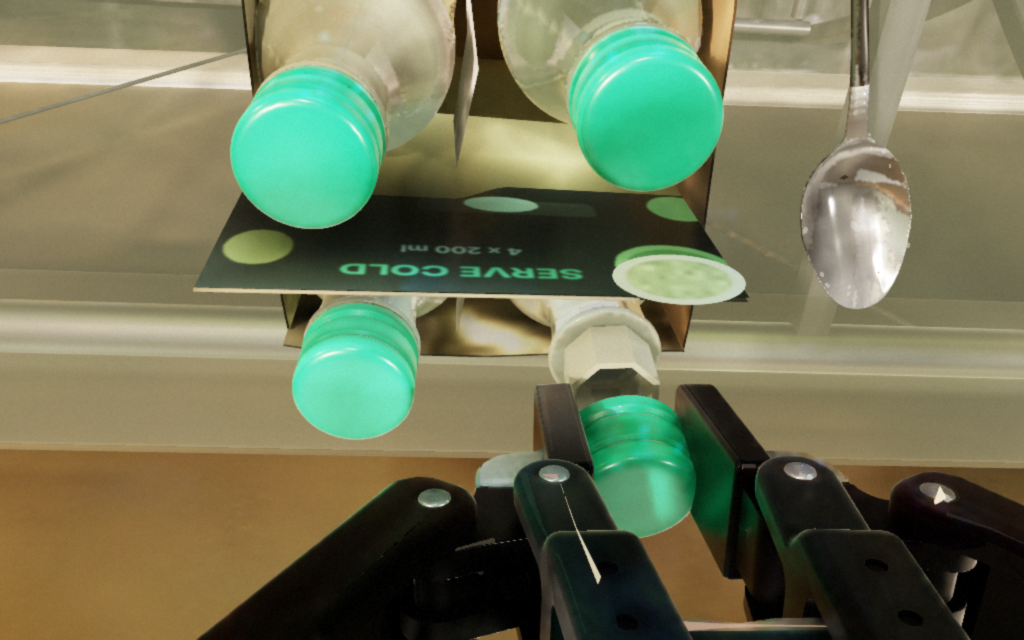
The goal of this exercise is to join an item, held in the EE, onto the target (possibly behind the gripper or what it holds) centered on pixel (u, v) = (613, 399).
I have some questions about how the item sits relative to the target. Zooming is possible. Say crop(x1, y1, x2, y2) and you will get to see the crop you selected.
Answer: crop(490, 350, 730, 590)
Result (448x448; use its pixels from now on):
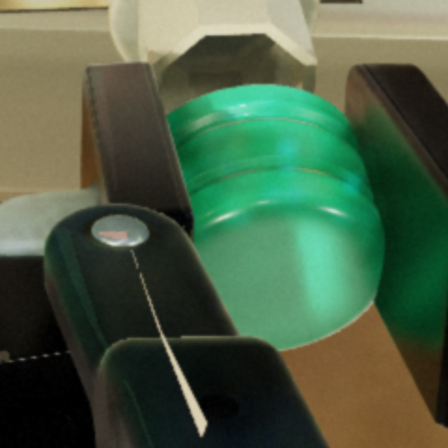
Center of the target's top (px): (231, 91)
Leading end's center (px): (244, 162)
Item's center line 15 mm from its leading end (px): (266, 270)
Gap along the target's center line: 8.2 mm
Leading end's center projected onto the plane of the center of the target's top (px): (234, 115)
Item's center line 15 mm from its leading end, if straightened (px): (266, 260)
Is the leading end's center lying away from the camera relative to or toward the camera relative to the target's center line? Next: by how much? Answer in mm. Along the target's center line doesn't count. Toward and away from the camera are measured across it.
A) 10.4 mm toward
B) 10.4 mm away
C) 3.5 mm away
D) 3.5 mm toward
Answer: C
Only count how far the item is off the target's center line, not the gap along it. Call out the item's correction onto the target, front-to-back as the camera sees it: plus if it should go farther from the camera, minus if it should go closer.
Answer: -3.5 mm
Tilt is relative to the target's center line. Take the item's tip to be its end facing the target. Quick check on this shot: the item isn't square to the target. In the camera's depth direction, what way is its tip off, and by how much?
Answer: Toward the camera, 6°
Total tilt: 6 degrees
